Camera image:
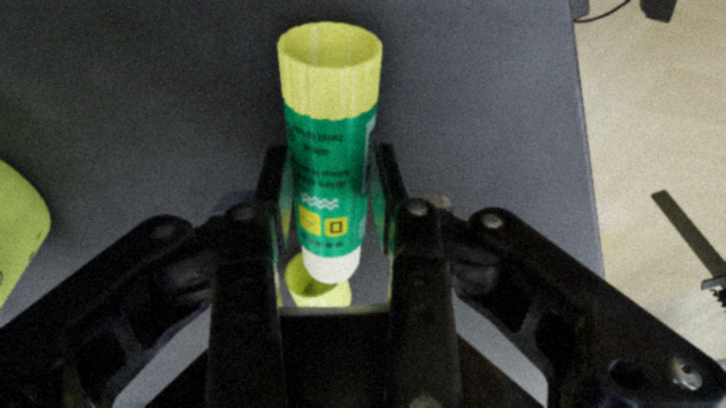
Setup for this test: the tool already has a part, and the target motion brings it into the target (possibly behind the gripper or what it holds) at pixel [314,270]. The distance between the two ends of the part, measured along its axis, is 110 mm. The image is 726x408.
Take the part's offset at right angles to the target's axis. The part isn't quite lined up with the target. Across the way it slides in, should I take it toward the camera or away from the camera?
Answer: away

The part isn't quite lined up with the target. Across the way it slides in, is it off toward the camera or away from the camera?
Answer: toward

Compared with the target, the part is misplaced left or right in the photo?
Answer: Right

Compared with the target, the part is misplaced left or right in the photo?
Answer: Right

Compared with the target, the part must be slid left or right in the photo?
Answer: Left

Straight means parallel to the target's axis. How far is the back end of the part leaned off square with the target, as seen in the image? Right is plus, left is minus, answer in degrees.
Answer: 10°

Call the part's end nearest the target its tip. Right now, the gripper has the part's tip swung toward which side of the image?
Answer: Left

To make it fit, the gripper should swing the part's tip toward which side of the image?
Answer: Right
